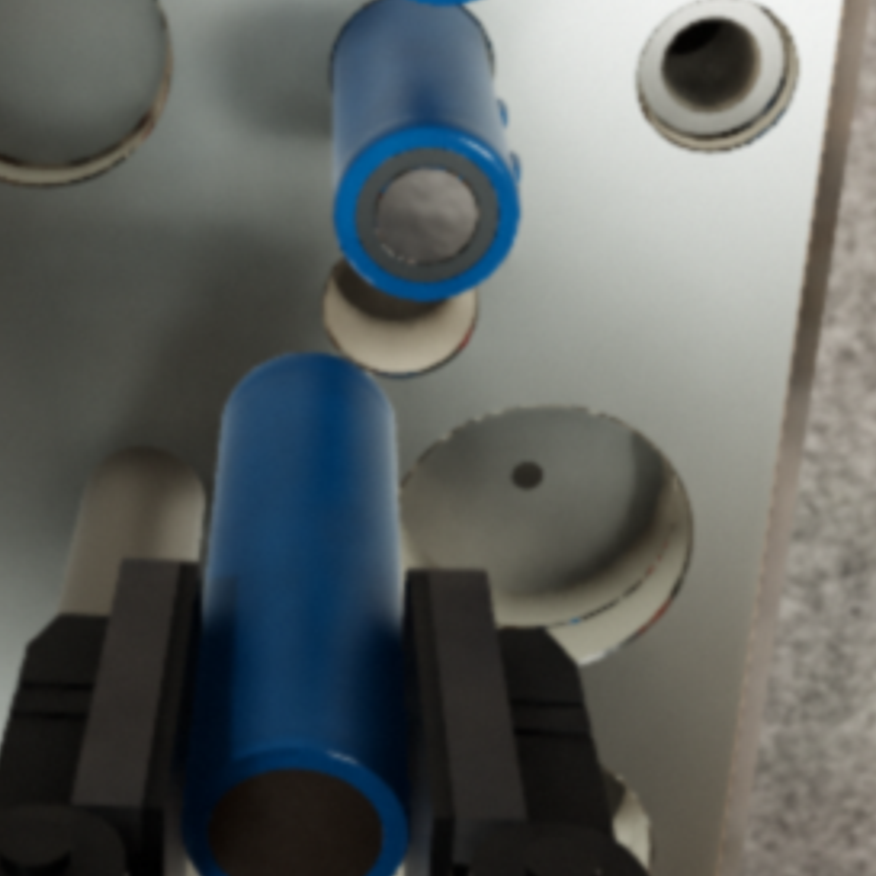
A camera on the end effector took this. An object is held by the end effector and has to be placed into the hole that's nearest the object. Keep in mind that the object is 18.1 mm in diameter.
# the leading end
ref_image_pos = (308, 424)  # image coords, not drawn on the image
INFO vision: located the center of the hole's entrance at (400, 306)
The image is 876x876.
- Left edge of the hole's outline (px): (324, 309)
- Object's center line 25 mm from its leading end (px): (304, 559)
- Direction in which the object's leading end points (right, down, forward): [0.04, -0.51, 0.86]
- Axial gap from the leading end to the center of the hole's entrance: 40.9 mm
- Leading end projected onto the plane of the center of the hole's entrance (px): (310, 277)
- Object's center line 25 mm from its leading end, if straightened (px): (306, 541)

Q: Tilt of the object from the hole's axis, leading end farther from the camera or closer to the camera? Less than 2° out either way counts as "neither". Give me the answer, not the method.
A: Closer

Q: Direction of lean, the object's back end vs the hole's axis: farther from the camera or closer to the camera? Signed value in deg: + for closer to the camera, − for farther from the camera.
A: -4

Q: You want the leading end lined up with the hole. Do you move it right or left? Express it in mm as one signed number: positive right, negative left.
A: 10.9

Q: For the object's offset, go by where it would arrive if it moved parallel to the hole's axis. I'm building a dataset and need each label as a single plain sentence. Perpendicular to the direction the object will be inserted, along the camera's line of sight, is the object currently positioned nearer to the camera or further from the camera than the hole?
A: It is positioned nearer to the camera.

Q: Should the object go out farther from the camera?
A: Yes

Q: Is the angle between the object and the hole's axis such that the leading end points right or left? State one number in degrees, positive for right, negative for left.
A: 1
